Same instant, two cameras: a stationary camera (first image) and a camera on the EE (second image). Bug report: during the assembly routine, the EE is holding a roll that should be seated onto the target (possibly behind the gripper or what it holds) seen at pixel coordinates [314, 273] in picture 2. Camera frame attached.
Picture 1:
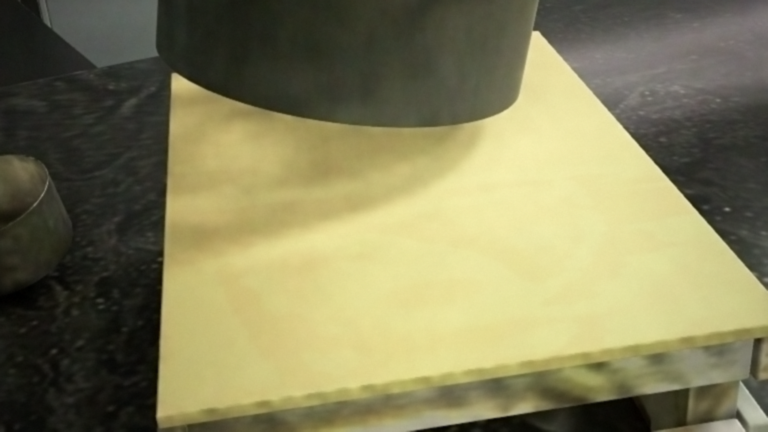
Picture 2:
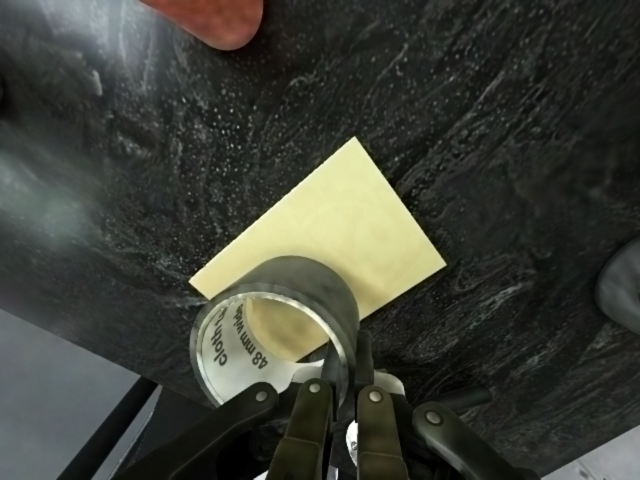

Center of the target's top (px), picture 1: [404, 164]
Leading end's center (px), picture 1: [340, 60]
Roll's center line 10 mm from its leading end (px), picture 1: [345, 20]
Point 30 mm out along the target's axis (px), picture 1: [396, 41]
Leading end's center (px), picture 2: [295, 316]
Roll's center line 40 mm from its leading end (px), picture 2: [274, 355]
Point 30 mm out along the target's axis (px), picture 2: [313, 297]
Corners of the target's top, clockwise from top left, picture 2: [186, 282], [354, 135], [448, 264], [286, 368]
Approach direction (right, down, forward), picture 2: [0.01, -0.34, 0.94]
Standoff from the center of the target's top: 17 mm
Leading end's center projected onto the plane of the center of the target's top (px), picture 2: [297, 301]
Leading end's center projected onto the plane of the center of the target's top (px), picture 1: [346, 126]
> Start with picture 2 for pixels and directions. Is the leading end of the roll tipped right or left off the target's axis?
Right
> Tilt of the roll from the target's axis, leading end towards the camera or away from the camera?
Away
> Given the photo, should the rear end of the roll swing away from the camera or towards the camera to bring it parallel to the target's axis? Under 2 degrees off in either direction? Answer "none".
Away
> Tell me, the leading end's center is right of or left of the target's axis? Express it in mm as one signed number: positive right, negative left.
-10
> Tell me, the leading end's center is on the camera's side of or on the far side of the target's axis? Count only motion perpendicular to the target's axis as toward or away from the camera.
Far side
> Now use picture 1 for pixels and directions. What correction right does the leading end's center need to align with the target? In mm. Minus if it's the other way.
13
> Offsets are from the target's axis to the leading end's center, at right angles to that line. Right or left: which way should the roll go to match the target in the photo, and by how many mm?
Right, 13 mm
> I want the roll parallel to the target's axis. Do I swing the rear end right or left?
Left
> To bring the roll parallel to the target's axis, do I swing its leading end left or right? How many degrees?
Right, 12 degrees
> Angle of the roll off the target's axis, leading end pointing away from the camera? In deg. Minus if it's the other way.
-4
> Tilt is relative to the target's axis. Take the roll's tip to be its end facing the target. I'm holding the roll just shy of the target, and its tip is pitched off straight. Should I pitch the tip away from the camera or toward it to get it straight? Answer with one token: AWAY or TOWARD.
AWAY
